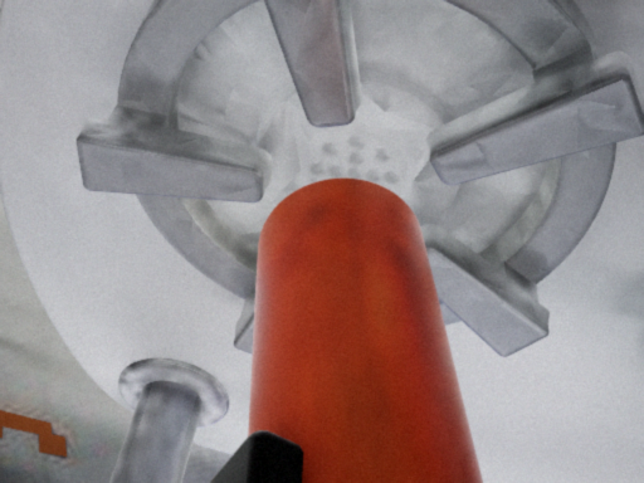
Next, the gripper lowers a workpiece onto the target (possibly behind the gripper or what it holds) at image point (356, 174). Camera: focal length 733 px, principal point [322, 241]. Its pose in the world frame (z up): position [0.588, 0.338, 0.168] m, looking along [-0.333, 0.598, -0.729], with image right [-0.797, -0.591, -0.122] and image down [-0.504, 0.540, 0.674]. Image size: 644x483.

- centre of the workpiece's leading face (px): [340, 247]
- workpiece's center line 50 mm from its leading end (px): [360, 418]
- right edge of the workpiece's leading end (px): [420, 253]
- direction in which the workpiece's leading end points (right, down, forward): [-0.04, -0.54, 0.84]
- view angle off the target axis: 38°
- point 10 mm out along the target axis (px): [353, 198]
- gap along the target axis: 39 mm
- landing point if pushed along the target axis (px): [356, 143]
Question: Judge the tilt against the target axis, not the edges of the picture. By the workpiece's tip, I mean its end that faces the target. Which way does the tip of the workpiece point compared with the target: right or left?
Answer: Left
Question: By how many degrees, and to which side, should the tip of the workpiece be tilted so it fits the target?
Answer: 9° to the right
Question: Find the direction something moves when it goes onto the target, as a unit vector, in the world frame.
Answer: [0.00, 0.00, -1.00]
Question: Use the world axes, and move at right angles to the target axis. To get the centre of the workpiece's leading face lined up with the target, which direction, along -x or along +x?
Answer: -x
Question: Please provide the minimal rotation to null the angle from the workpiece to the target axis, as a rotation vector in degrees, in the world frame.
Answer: [-14, 2, 0]
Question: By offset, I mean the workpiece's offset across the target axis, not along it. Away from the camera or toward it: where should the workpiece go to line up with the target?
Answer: Away from it
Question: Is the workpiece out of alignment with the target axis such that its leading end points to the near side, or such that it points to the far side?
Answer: far side
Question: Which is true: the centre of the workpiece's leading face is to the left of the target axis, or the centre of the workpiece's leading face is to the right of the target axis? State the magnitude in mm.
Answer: left, 1 mm
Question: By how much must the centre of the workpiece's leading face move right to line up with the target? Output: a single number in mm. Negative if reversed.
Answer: 1
